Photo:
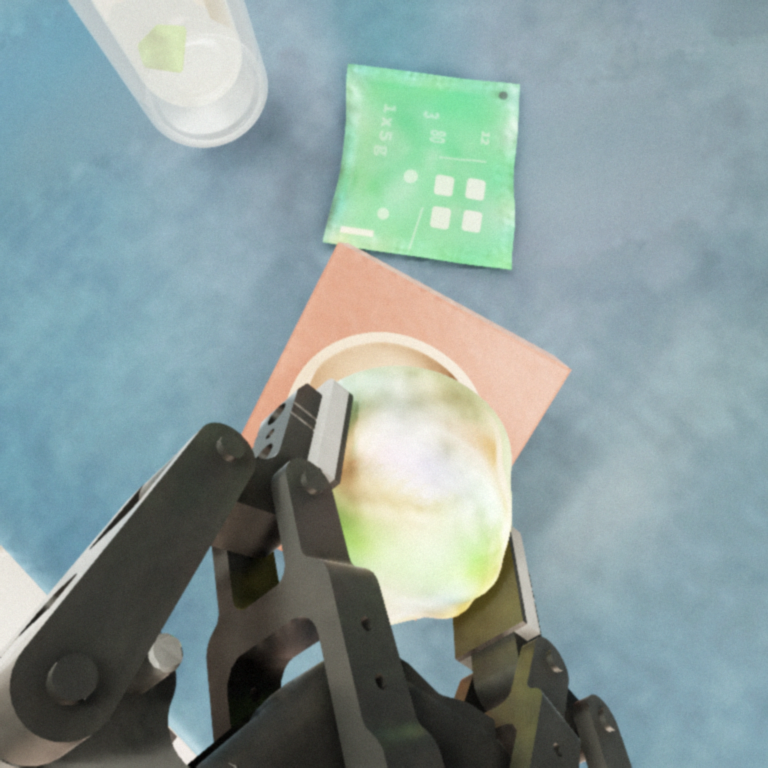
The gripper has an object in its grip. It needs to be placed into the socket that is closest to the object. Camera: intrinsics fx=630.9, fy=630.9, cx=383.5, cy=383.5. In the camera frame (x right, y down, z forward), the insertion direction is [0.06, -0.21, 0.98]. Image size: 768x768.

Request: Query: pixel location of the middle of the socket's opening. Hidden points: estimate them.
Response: (383, 431)

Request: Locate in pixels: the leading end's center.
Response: (404, 445)

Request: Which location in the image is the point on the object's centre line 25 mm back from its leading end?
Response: (397, 506)

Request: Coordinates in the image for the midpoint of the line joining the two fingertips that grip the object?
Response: (405, 481)

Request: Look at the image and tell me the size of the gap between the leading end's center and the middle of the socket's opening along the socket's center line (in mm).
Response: 34 mm

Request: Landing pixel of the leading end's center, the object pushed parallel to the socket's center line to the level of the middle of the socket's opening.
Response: (406, 416)

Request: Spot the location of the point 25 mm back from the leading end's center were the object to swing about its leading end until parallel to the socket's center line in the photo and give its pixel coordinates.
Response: (401, 474)

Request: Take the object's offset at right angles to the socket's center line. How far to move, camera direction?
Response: 7 mm away from the camera.

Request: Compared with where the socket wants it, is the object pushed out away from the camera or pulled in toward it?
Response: Pulled in

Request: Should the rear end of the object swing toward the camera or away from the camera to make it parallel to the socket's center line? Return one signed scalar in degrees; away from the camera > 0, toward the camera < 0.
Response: -23

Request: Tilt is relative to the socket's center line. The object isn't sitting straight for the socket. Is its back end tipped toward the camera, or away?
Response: Away
